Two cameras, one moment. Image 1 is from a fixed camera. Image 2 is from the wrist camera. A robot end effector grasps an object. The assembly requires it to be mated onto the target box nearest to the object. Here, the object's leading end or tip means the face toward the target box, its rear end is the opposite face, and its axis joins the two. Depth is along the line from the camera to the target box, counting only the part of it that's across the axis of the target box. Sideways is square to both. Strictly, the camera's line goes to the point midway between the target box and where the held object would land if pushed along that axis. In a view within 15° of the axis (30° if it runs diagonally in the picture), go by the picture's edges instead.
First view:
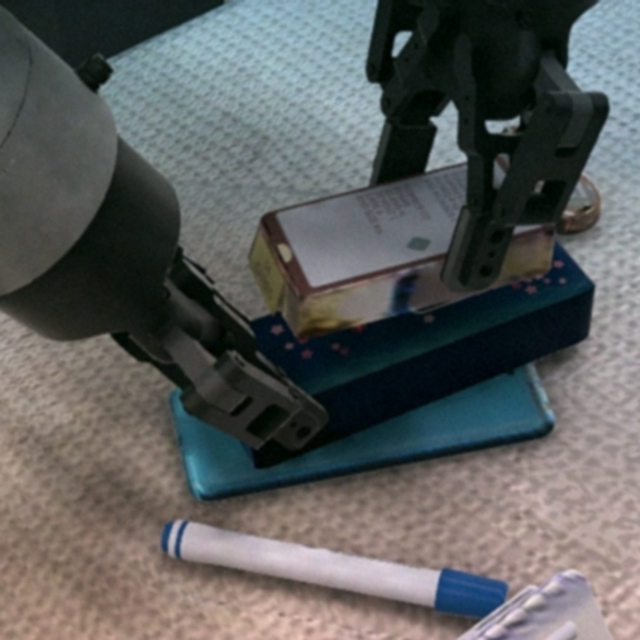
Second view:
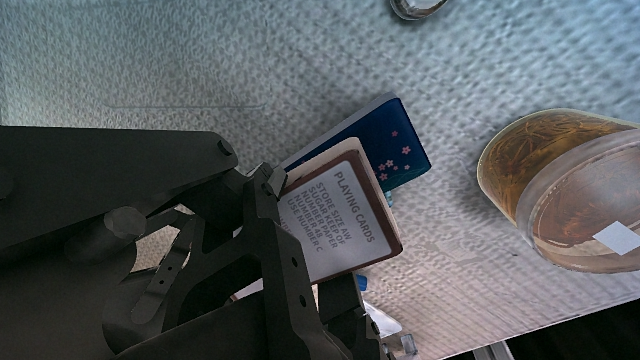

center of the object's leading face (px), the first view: (403, 265)
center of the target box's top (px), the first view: (405, 309)
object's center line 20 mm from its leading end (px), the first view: (405, 226)
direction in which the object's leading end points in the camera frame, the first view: [-0.06, 0.78, 0.63]
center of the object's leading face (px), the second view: (294, 222)
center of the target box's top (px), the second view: (305, 197)
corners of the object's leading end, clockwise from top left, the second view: (200, 221), (353, 133), (405, 223), (254, 281)
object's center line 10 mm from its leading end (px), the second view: (290, 232)
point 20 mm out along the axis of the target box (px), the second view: (298, 213)
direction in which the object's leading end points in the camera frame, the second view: [0.16, -0.41, 0.90]
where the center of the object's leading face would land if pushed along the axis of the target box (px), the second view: (304, 199)
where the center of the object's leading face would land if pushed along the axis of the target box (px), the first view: (402, 312)

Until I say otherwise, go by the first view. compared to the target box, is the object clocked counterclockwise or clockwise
clockwise

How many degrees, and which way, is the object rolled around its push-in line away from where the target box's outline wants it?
3° clockwise.

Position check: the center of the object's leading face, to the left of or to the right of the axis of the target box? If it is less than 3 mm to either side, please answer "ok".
ok

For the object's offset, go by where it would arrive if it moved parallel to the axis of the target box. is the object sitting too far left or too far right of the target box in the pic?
too far left

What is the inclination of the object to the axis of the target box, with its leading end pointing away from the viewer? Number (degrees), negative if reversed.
-3

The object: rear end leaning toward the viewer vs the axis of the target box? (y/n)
no

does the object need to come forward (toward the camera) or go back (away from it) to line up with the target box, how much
back, 2.1 mm

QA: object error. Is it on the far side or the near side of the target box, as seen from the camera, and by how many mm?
Near side, 2.1 mm
